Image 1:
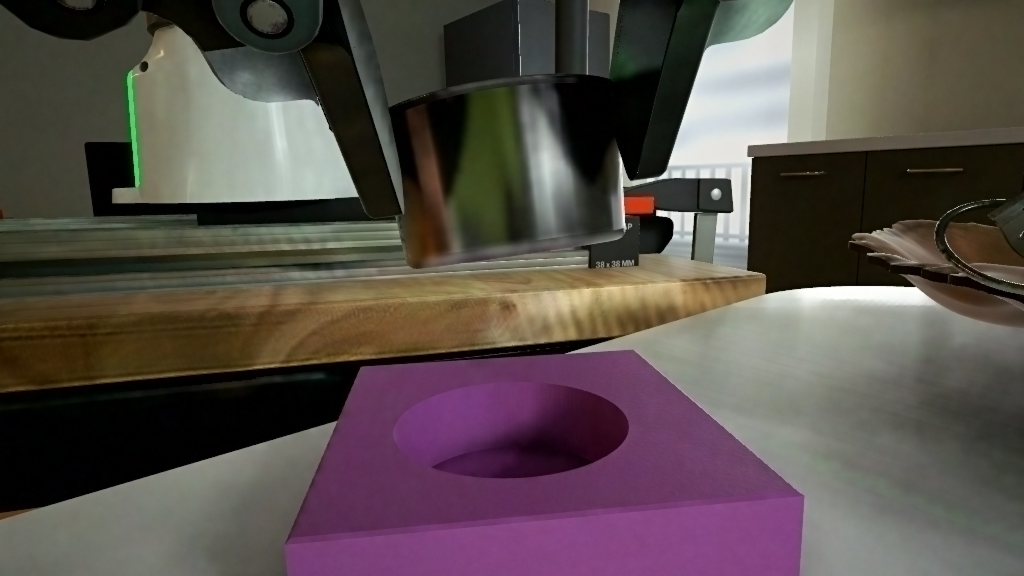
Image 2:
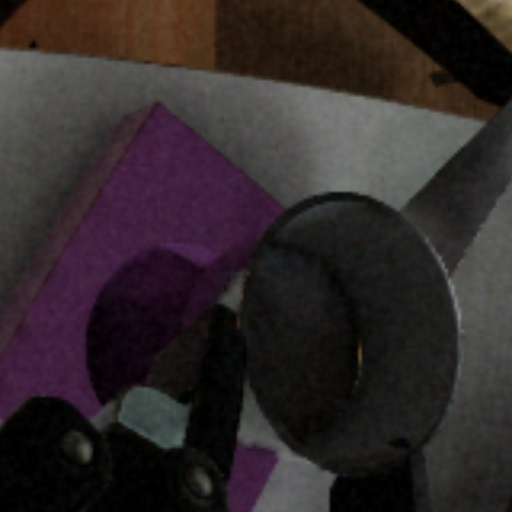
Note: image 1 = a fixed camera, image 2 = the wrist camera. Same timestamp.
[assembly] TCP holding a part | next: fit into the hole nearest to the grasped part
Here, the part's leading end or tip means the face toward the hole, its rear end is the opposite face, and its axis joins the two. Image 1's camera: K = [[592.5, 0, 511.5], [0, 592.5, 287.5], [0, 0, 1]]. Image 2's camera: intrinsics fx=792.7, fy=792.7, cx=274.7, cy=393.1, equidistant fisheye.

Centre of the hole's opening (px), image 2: [179, 344]
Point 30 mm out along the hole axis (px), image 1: [507, 290]
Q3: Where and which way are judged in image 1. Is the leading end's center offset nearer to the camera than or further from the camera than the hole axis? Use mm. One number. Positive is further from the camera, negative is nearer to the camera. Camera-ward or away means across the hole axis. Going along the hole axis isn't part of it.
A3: 4
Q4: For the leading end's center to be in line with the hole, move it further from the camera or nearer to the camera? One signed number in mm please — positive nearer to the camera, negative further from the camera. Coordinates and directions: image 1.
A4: 4
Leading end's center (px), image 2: [275, 346]
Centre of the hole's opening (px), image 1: [511, 420]
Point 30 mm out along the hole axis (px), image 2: [241, 352]
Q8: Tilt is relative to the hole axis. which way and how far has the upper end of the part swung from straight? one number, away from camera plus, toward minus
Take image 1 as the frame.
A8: +6°
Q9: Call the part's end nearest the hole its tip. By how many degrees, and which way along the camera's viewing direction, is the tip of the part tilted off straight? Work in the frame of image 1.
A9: 6° toward the camera
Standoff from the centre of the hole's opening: 37 mm
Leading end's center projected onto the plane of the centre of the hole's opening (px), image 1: [521, 413]
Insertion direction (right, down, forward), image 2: [-0.57, -0.11, 0.81]
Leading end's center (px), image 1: [516, 254]
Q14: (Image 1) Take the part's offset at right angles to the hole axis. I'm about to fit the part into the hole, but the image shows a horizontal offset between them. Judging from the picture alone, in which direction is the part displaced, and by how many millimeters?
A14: Right, 2 mm.
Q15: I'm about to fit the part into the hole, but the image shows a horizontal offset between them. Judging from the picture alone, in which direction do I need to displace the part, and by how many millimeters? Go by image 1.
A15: Left, 2 mm.
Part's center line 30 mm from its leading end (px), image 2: [361, 332]
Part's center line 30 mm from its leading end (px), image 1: [497, 118]
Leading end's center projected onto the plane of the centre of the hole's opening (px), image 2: [194, 337]
